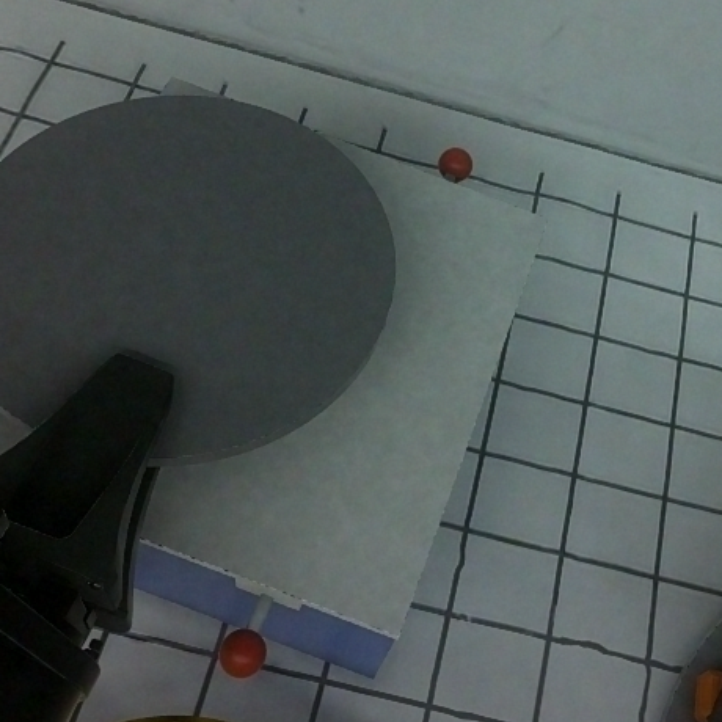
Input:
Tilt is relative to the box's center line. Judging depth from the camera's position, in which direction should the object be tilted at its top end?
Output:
Toward the camera's position
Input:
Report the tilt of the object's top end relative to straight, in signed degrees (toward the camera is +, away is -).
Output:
-4°
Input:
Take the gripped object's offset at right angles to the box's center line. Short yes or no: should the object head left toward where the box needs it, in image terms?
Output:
No
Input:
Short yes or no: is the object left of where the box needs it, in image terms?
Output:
Yes
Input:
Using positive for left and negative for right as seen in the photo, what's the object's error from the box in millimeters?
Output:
+30.8 mm
